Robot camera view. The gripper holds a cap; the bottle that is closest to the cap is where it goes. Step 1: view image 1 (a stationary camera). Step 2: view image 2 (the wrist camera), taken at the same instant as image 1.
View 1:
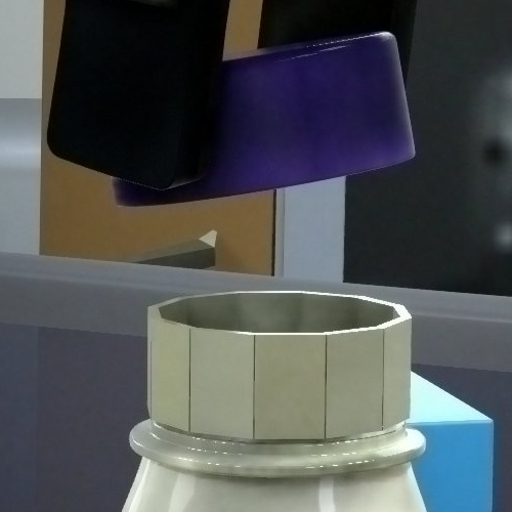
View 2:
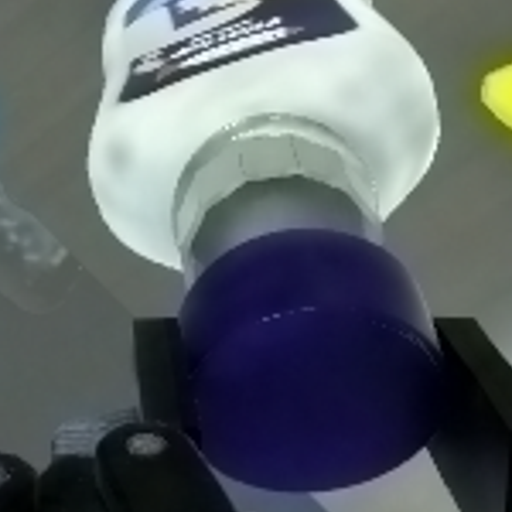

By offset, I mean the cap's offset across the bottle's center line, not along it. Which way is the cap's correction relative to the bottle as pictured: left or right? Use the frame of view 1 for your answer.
Right
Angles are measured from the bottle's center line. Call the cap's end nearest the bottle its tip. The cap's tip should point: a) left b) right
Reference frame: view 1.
a
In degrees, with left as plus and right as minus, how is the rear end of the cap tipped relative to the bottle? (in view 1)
+10.6°
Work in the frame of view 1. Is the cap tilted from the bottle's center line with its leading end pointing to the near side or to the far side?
near side
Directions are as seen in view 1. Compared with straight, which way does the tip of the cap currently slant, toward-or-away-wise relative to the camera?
Toward the camera
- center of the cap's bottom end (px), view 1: [266, 181]
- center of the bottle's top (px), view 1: [278, 311]
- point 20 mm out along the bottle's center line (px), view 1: [280, 166]
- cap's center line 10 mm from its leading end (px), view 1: [254, 109]
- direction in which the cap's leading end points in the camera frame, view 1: [0.17, 0.98, 0.06]
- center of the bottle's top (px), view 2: [283, 260]
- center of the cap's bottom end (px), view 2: [296, 326]
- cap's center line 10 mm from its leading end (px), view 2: [306, 372]
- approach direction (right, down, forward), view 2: [0.04, -0.42, 0.91]
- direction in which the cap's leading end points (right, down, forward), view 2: [-0.01, -0.58, 0.81]
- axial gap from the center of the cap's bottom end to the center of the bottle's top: 17.7 mm
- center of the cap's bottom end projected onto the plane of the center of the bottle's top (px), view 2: [284, 270]
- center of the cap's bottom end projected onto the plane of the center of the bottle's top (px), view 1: [264, 310]
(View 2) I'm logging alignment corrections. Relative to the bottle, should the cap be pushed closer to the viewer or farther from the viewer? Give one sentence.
It should be pushed closer to the viewer.
